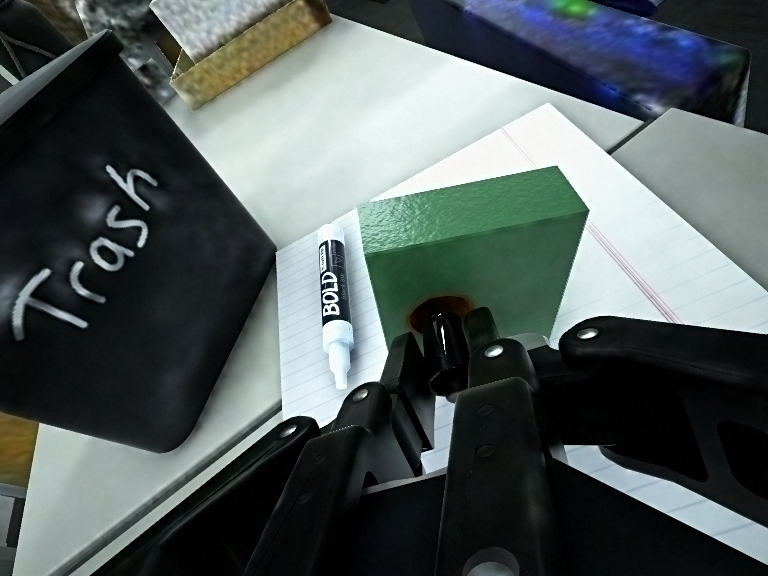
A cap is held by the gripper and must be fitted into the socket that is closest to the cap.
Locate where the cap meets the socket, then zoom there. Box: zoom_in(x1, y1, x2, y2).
zoom_in(360, 260, 510, 410)
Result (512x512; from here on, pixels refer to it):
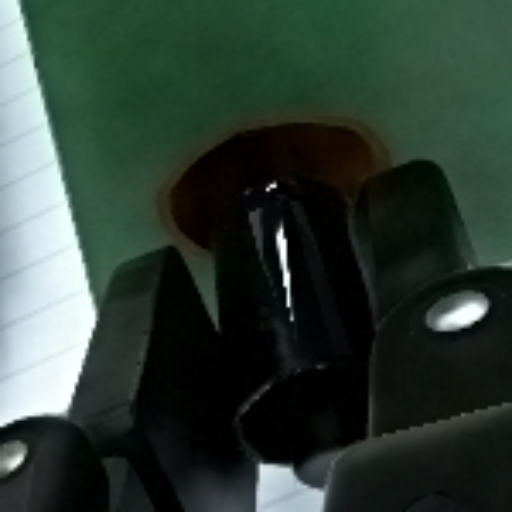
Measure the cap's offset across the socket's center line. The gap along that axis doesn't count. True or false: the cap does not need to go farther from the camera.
True
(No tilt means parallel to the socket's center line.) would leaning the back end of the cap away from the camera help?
yes
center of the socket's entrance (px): (275, 192)
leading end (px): (281, 223)
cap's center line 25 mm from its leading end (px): (335, 437)
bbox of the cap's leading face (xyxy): [208, 174, 354, 269]
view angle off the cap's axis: 51.9°
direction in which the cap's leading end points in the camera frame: [-0.09, -0.71, 0.70]
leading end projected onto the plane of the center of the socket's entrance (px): (276, 206)
